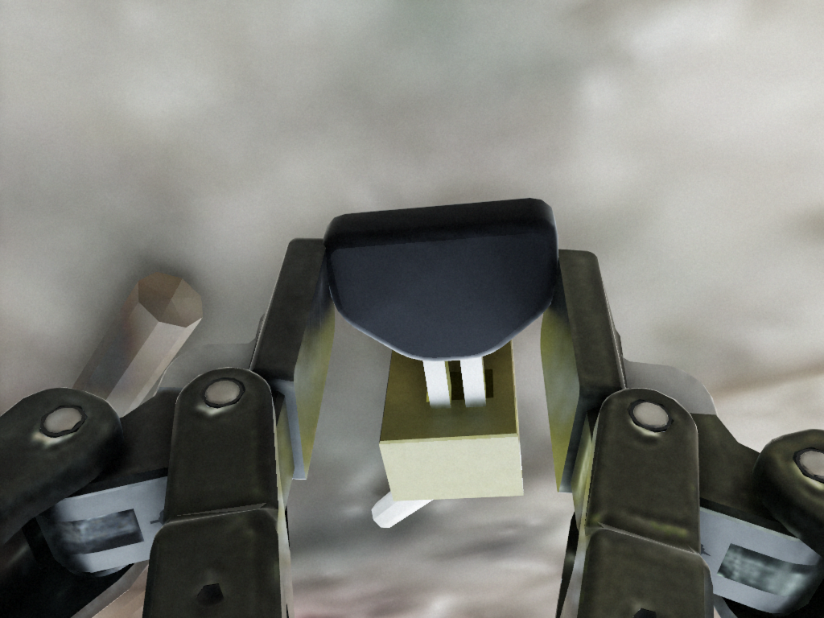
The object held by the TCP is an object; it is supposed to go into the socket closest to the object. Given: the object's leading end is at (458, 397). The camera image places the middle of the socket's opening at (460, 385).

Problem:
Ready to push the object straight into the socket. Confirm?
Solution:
No. Move the object 5 mm away from the viewer. Then push it straight in.
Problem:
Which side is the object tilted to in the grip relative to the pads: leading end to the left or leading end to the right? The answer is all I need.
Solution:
Right
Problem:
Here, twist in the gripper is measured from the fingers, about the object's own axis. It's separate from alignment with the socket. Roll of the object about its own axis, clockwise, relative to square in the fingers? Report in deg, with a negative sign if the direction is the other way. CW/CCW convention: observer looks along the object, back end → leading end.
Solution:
0.8
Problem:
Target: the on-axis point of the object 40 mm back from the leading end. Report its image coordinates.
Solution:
(436, 225)
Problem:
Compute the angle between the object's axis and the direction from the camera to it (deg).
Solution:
46.7 deg
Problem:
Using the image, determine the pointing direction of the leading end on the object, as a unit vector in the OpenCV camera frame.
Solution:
[0.13, 0.80, 0.59]
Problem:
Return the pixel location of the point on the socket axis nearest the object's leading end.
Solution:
(459, 381)
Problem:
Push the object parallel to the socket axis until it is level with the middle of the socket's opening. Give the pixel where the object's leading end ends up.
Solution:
(459, 401)
